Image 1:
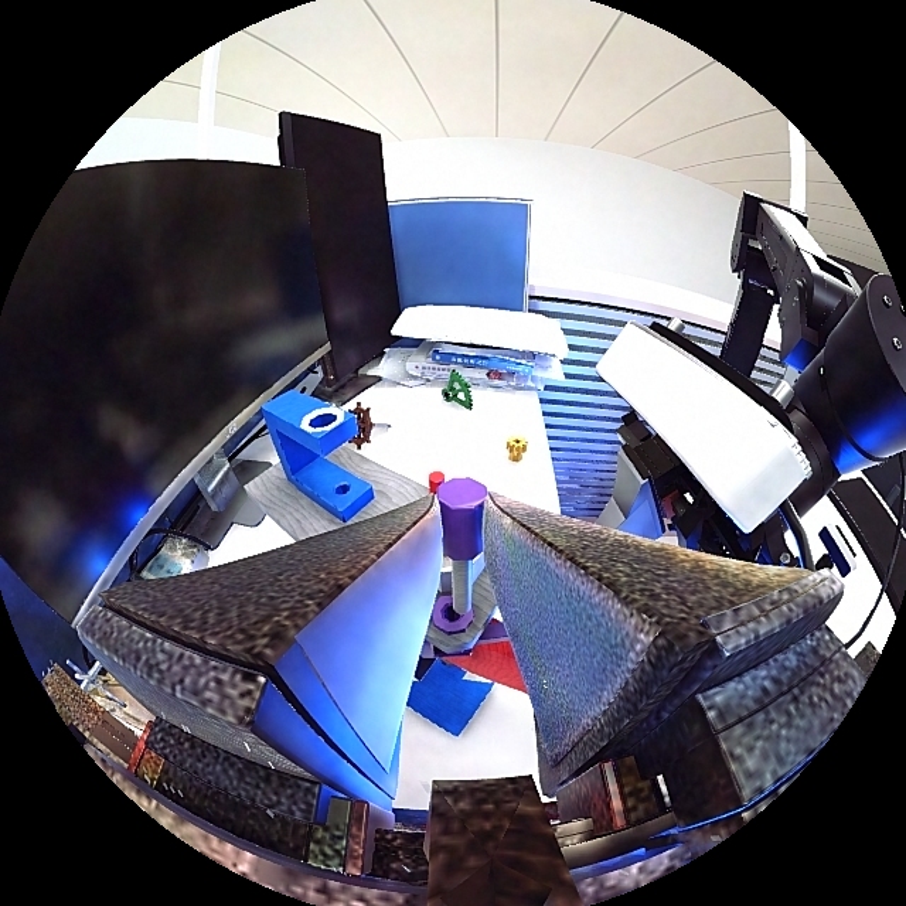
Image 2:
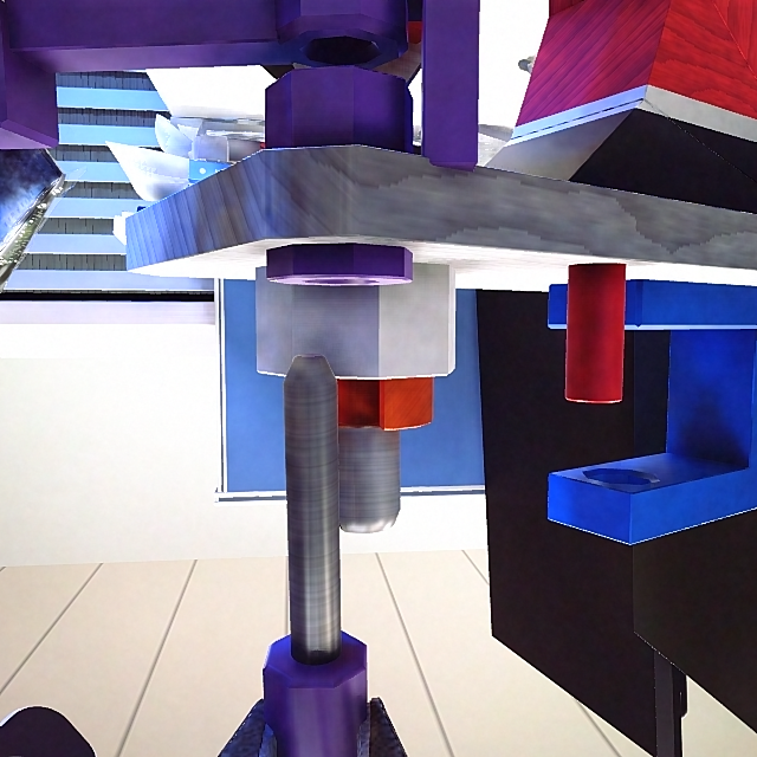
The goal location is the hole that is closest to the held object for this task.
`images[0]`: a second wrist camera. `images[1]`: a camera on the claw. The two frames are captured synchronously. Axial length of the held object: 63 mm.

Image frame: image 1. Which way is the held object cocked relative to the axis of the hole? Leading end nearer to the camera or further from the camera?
Nearer
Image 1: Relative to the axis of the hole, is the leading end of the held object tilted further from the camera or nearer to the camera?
Nearer
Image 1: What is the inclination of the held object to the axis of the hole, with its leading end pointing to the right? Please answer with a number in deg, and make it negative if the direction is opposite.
0.5
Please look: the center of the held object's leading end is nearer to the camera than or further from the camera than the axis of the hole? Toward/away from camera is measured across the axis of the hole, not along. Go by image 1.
Nearer
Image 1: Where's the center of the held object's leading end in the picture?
(461, 610)
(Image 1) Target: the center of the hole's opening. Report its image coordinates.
(452, 612)
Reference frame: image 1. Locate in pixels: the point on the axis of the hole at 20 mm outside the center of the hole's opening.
(452, 591)
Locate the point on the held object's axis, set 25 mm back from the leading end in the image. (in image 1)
(462, 575)
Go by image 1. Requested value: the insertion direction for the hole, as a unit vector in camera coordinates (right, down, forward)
[0.01, 0.79, 0.61]
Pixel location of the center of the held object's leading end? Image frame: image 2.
(309, 355)
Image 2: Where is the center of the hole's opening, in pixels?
(341, 281)
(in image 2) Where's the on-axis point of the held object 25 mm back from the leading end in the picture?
(313, 539)
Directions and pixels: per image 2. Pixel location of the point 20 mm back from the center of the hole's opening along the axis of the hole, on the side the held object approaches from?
(341, 431)
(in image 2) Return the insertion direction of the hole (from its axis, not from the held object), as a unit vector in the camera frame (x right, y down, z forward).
[0.00, -1.00, -0.08]
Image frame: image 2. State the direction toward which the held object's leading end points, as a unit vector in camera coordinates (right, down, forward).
[0.00, -0.99, -0.17]
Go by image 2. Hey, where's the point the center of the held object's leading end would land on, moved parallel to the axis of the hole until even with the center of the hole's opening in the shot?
(309, 279)
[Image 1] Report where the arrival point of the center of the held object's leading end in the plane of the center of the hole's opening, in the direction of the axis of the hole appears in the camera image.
(461, 619)
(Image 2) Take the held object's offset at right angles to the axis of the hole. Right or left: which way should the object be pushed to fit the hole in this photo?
It should be pushed to the right.
